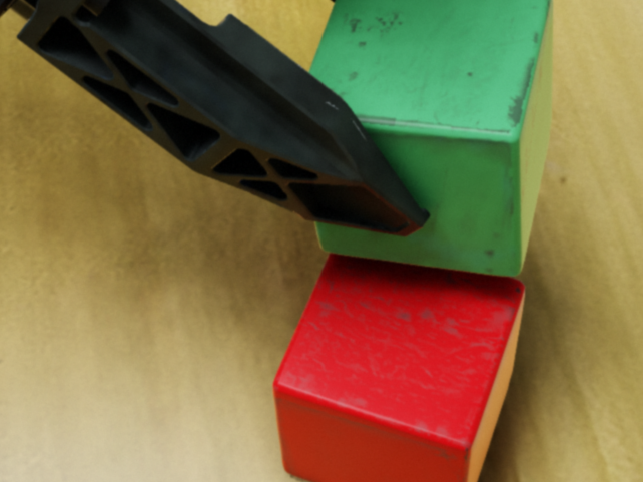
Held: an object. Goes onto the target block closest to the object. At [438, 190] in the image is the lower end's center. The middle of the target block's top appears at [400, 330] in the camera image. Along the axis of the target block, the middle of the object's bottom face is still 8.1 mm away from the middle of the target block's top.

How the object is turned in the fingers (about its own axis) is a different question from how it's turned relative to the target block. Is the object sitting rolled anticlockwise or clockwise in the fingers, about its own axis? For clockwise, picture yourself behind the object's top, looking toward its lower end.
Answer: Anticlockwise

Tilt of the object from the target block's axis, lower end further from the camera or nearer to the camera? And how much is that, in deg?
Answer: Nearer, 4°

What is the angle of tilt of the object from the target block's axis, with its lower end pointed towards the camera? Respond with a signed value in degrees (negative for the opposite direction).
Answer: 4

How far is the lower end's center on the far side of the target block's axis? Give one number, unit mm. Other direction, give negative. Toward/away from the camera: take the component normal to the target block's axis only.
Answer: 29

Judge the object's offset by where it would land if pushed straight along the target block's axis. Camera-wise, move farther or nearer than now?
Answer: Nearer

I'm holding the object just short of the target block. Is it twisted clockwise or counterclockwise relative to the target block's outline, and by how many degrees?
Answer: Counterclockwise, 6 degrees.

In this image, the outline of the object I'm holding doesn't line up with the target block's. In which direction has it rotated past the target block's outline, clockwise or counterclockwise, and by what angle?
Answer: Counterclockwise, 6°.

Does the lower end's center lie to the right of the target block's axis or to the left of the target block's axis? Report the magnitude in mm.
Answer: Right, 6 mm

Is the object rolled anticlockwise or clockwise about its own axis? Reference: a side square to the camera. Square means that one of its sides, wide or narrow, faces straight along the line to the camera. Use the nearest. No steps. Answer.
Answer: Clockwise

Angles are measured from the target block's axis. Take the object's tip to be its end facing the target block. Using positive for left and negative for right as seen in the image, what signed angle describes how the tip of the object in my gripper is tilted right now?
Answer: -5°

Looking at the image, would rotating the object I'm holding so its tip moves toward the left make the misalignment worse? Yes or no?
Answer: No
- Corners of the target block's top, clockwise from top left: [339, 224], [528, 276], [469, 450], [268, 386]
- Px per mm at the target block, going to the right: 5.1
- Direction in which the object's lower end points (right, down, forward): [0.15, 0.64, 0.76]
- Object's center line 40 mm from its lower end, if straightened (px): [445, 56]
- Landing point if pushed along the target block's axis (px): [436, 213]
